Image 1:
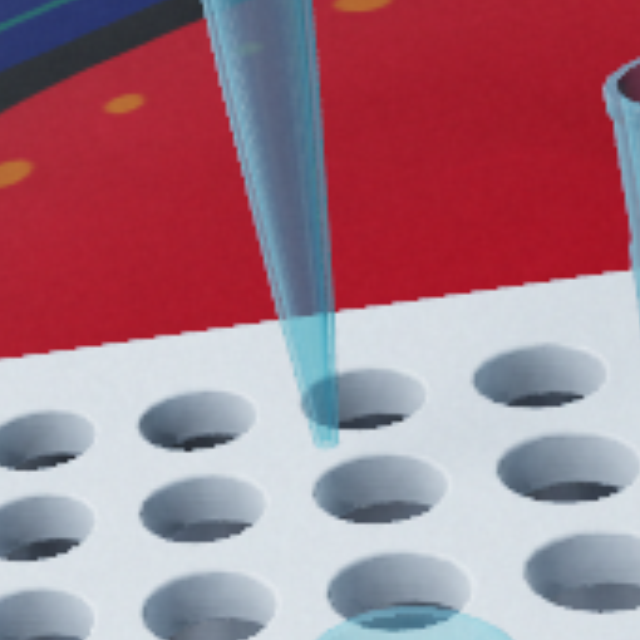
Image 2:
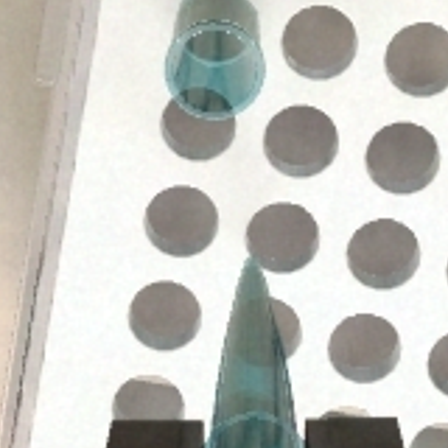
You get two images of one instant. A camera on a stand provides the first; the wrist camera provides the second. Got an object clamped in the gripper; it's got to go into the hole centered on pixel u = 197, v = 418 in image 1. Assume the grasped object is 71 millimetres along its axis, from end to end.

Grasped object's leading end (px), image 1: (326, 443)
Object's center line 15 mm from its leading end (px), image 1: (294, 235)
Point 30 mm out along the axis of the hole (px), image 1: (104, 20)
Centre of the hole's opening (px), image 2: (164, 315)
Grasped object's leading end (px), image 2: (252, 262)
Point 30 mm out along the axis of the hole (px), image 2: (155, 437)
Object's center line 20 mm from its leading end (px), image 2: (253, 326)
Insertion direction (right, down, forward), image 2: [0.00, -0.24, 0.97]
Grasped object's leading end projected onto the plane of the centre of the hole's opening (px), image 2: (251, 256)
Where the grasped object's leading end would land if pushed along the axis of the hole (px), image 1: (331, 467)
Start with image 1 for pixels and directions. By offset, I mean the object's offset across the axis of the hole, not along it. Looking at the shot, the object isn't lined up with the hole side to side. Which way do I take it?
Left
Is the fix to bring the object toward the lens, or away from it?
Away from the lens, 8.2 mm.
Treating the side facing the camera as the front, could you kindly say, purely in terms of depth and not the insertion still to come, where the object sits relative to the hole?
In front of it
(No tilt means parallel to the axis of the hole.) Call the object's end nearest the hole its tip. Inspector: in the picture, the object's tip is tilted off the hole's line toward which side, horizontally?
Left
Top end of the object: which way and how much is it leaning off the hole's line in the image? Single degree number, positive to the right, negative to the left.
2°
